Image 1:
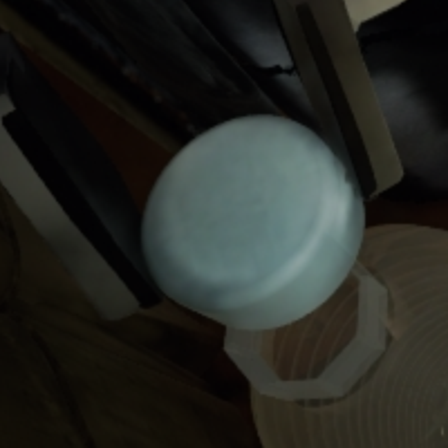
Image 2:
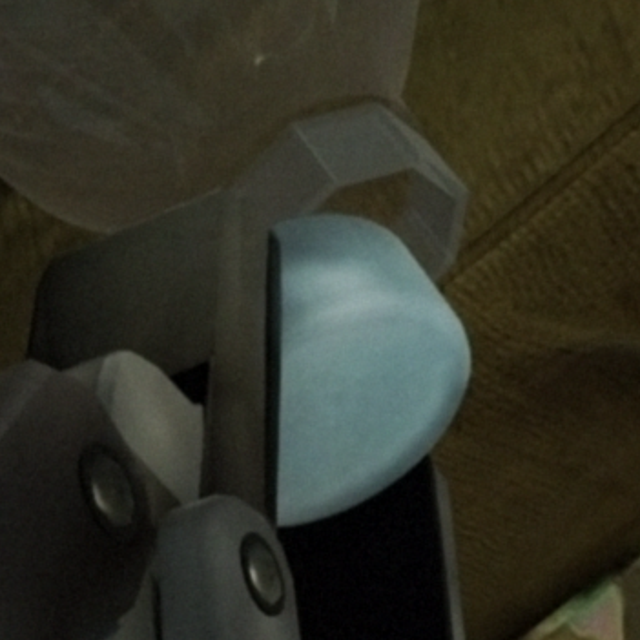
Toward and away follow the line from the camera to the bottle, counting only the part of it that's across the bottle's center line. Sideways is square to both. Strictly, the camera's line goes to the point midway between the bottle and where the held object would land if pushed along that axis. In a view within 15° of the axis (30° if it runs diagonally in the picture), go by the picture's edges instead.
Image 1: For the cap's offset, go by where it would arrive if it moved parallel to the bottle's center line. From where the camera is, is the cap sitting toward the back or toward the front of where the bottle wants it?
back
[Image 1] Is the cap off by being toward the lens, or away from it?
Away from the lens, 8.7 mm.
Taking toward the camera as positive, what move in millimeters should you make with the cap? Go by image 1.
8.7 mm
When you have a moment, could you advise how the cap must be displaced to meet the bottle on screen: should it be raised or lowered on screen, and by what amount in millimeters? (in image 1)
Lowered, 7.8 mm
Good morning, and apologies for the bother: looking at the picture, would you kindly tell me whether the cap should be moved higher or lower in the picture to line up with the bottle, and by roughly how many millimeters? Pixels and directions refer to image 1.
Lower, by 7.8 mm
